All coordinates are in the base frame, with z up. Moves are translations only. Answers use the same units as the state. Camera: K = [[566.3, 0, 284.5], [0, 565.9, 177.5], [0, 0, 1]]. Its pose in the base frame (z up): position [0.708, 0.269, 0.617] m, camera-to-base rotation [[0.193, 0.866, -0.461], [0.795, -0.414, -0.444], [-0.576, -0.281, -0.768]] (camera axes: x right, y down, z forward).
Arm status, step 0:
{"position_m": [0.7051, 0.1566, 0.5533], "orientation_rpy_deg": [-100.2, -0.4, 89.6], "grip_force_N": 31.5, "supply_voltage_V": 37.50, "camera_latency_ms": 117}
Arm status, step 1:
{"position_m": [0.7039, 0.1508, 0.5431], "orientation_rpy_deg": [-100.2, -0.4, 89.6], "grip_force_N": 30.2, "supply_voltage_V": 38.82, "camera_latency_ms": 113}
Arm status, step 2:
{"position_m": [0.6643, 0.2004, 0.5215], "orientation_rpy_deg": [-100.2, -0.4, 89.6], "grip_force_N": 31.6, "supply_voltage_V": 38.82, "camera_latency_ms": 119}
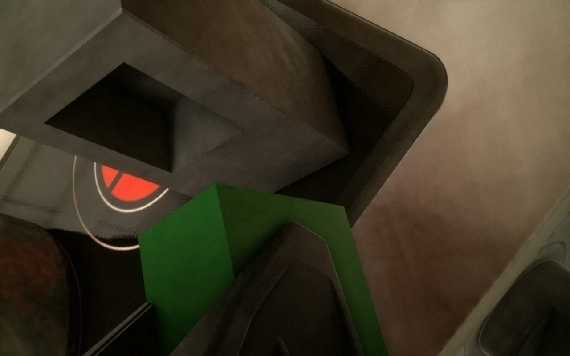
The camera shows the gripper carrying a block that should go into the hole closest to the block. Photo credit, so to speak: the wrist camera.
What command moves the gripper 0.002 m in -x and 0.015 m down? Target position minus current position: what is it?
[-0.0020, 0.0000, -0.0150]
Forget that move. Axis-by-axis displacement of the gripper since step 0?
[-0.0408, 0.0438, -0.0318]
